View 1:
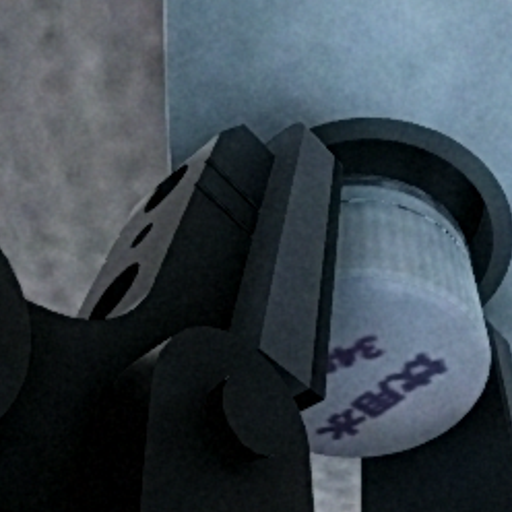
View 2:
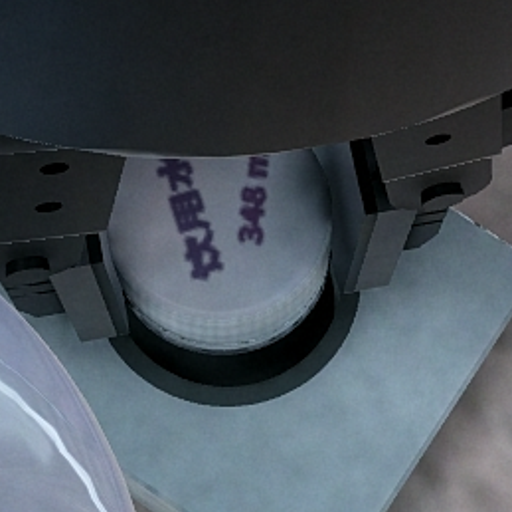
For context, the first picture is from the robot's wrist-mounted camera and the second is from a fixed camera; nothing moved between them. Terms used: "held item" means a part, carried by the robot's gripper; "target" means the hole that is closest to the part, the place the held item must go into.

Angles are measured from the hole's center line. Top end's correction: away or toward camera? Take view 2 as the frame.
away
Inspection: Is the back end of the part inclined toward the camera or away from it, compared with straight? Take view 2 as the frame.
The back end is inclined 5.5° toward the camera.
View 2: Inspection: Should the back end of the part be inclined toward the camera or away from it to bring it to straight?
The back end should be inclined 5.5° away from the camera.
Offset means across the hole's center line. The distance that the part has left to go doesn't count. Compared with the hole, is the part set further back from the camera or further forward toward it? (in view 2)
Further back
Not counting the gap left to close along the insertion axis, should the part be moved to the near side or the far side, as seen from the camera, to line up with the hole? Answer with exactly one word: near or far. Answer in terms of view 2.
near
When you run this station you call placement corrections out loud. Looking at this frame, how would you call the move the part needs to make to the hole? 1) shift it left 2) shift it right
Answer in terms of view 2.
2
